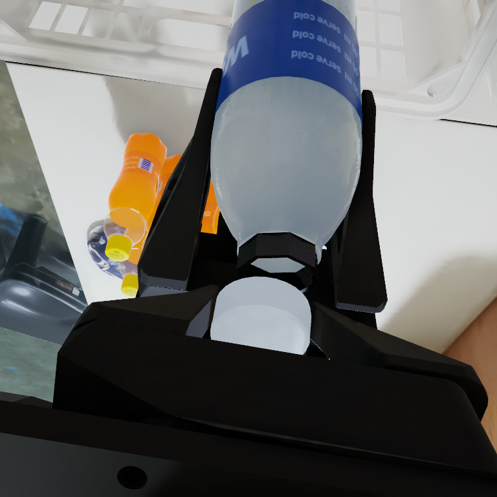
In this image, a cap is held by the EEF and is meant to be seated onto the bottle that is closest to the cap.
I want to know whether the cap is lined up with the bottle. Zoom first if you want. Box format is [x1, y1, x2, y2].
[160, 210, 320, 370]
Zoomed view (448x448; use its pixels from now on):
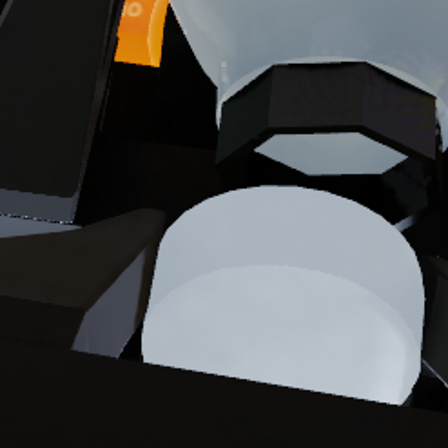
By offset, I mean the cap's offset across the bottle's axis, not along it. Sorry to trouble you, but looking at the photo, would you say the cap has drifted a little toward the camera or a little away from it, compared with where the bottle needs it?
away
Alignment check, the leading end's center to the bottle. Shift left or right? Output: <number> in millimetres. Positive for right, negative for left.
3.6
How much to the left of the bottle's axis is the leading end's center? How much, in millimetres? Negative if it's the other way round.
3.6
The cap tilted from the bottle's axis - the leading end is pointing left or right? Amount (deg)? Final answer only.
0°
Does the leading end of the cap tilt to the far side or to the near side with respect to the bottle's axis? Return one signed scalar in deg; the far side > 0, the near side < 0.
13
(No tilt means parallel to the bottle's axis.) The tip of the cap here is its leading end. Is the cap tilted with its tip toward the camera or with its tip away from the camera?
It's tilted 13° with its tip away from the camera.
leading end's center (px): (287, 279)
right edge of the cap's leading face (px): (422, 291)
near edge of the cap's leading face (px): (294, 185)
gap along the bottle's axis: 6.2 mm
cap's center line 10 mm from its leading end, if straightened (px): (279, 361)
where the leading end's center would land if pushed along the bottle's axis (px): (292, 230)
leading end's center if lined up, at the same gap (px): (324, 238)
